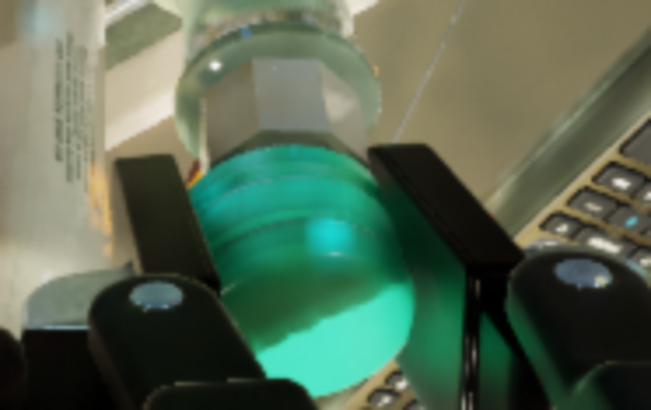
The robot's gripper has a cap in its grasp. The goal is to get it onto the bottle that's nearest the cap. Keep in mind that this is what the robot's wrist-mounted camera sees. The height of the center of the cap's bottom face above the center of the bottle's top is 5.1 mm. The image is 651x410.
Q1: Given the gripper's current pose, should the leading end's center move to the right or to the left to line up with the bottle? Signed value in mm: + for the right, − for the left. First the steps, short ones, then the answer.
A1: Leading end at [276, 224], bottle at [287, 189]
Gap along the axis ≈ 5.1 mm
Pushed straight on, it lands at [272, 193]
Its miss has a component of 14.8 px to the left
Scale that way ≈ 8.39 px/mm
Offset = 14.8 / 8.39 = 1.8 mm
So: 1.8

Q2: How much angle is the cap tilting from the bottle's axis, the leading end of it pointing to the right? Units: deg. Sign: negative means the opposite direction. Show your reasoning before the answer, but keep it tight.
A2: Leading end at [276, 224]
10 mm back along its center line: [291, 288]
If it were straight, that would be at [284, 289]
The difference has a component of 8.0 px to the right
At about 8.99 px/mm, that's 8.0 / 8.99 = 0.9 mm
Its back end leans asin(0.9 / 10) = 5° that way, so its leading end points to the left
So: -5
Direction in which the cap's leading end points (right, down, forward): [-0.06, -0.65, 0.76]
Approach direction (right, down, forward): [0.03, -0.67, 0.74]
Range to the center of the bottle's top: 16.8 cm
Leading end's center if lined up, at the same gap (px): [291, 221]
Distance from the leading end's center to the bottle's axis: 1.8 mm
